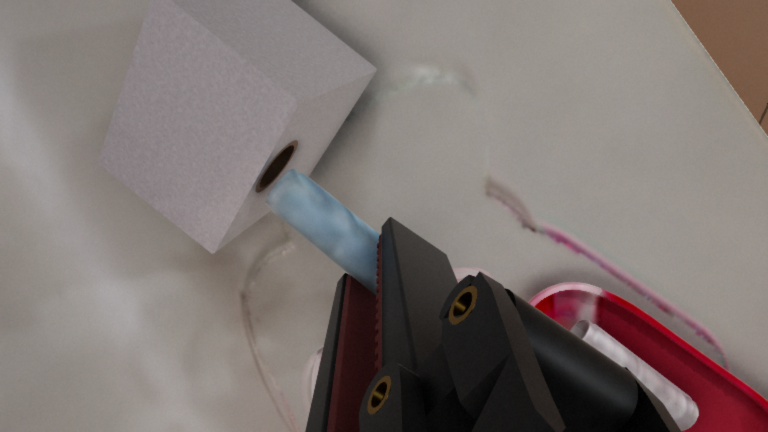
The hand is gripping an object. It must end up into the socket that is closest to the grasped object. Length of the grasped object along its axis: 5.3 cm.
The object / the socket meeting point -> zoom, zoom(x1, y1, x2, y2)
zoom(180, 90, 410, 320)
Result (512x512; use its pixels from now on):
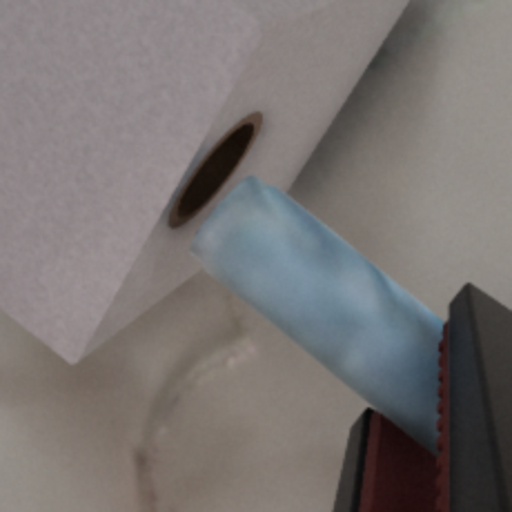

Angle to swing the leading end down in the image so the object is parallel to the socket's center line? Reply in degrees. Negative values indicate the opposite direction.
0
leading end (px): (219, 211)
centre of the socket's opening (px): (216, 170)
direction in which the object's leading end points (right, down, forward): [-0.78, -0.63, -0.01]
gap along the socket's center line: 4.1 mm
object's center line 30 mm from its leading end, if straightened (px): (386, 344)
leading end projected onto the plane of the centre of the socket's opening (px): (196, 192)
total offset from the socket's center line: 4.3 mm
